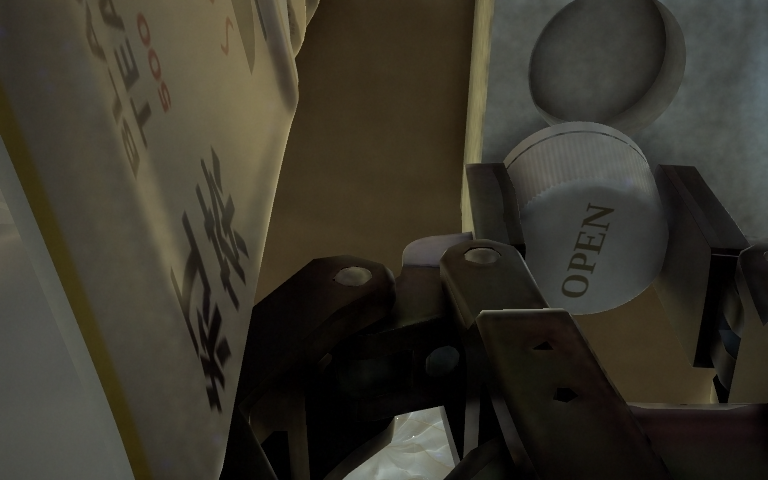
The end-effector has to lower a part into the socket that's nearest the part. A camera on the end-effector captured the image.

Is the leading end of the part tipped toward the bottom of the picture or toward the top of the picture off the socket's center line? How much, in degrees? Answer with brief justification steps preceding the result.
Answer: Leading end at (570, 192)
20 mm back along its center line: (586, 248)
If it were straight, that would be at (595, 236)
The difference has a component of 12.0 px toward the bottom of the picture
At about 5.03 px/mm, that's 12.0 / 5.03 = 2.4 mm
Its tail end leans asin(2.4 / 20) = 7° that way, so its leading end points toward the top of the picture
Answer: 7 degrees up
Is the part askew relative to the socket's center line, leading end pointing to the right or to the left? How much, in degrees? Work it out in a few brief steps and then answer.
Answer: Leading end at (570, 192)
20 mm back along its center line: (586, 248)
If it were straight, that would be at (595, 236)
The difference has a component of 7.5 px to the left
At about 5.55 px/mm, that's 7.5 / 5.55 = 1.4 mm
Its tail end leans asin(1.4 / 20) = 4° that way, so its leading end points to the right
Answer: 4 degrees right
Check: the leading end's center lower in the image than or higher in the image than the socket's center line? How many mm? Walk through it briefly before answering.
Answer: Leading end at (570, 192), socket at (607, 68)
Gap along the axis ≈ 13.7 mm
Pushed straight in, it lands at (556, 166)
Its miss has a component of 98.1 px toward the bottom of the picture
Scale that way ≈ 4.64 px/mm
Offset = 98.1 / 4.64 = 21.1 mm
Answer: 21.1 mm lower
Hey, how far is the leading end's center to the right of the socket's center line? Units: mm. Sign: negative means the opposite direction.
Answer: -8.4
